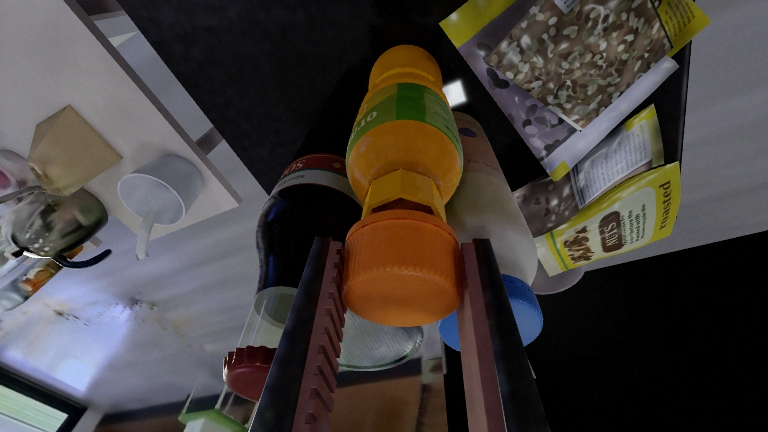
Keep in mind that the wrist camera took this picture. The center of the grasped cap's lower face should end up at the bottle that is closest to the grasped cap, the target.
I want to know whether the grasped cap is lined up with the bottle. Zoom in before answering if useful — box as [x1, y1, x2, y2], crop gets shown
[320, 130, 510, 320]
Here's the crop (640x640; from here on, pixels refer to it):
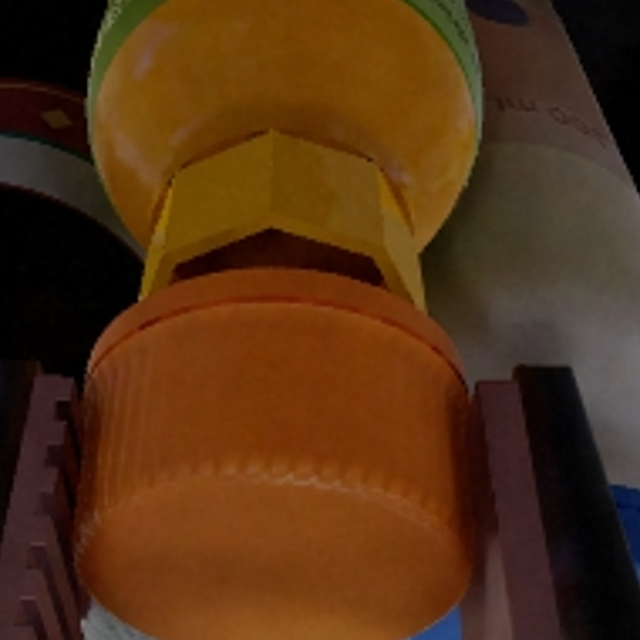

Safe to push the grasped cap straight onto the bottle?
No. Tilt the grasped cap's rear end 10° towards the camera, pivoting on its leading end. Then guide it straight on.

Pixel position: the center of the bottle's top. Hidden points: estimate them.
(278, 336)

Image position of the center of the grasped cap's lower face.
(274, 396)

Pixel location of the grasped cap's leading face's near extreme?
(277, 267)

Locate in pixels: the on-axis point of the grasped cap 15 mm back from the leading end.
(271, 556)

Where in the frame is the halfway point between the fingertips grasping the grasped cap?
(273, 455)

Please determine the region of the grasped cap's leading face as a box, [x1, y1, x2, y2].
[87, 267, 466, 497]

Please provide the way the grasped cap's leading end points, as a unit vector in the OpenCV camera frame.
[0.05, -0.74, 0.67]

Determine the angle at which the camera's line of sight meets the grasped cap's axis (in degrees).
53°

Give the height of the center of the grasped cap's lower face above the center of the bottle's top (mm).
7.9 mm

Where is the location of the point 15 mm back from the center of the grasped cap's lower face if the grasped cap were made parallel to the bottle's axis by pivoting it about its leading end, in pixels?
(271, 534)

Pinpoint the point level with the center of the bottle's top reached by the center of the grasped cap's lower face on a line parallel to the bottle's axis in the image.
(275, 337)
